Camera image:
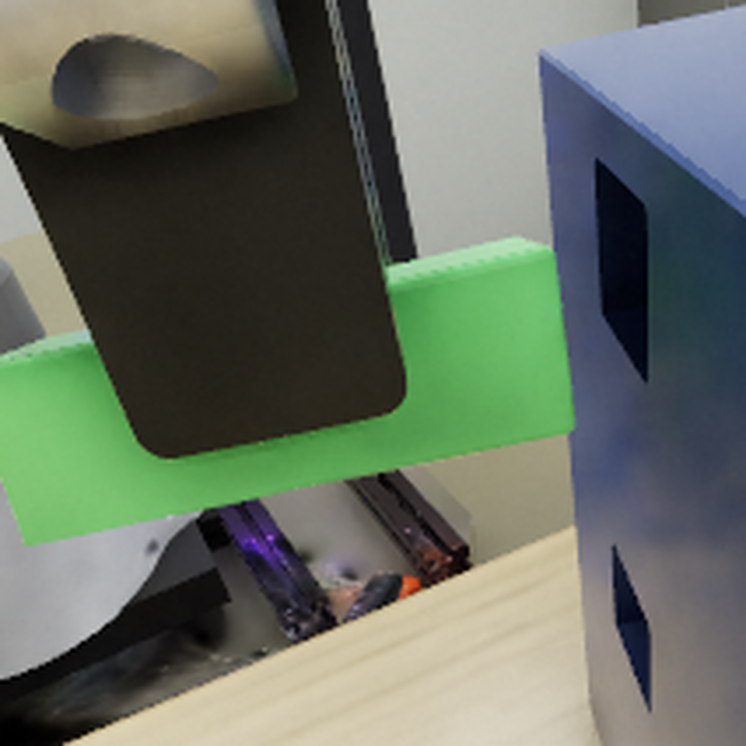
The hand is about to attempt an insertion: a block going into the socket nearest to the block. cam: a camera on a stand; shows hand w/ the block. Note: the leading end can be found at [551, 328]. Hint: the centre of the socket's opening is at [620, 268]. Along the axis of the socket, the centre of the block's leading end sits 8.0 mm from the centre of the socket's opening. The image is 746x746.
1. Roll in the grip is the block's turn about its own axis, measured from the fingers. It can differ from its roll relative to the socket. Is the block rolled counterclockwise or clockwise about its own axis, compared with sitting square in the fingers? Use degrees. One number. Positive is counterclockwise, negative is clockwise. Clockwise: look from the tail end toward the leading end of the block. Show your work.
Across its leading end, its midline runs from [538, 238] to [562, 410]
Square in the fingers, that would run from [543, 243] to [558, 403]
So it's rolled about 14° counterclockwise
Answer: 14

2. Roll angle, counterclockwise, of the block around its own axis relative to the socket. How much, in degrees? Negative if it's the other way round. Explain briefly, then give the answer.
Across its leading end, its midline runs from [538, 238] to [562, 410]
Matched to the socket, that would run from [543, 243] to [557, 402]
So it's rolled about 16° counterclockwise
Answer: 16

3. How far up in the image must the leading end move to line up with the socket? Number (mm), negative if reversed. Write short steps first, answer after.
Leading end at [551, 328], socket at [620, 268]
Gap along the axis ≈ 8.0 mm
Pushed straight in, it lands at [638, 310]
Its miss has a component of 45.3 px down in the image
Scale that way ≈ 11.14 px/mm
Offset = 45.3 / 11.14 = 4.1 mm
Answer: 4.1

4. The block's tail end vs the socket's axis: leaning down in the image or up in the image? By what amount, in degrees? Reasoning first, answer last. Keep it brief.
Leading end at [551, 328]
30 mm back along its center line: [226, 394]
If it were straight, that would be at [226, 392]
The difference has a component of 1.7 px down in the image
At about 11.17 px/mm, that's 1.7 / 11.17 = 0.2 mm
Its tail end leans asin(0.2 / 30) = 0° that way
Answer: 0°

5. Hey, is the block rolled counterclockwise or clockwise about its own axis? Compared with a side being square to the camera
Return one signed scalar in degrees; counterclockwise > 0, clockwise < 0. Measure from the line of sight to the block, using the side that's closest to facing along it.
-11

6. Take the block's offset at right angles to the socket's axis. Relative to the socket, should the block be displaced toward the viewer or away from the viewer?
Away from the viewer

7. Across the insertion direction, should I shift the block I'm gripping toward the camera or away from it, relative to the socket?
I should shift it away from the camera.
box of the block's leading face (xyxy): [524, 233, 581, 434]
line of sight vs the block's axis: 81°
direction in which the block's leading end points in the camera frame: [0.98, -0.19, -0.03]
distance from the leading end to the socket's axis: 6.0 mm
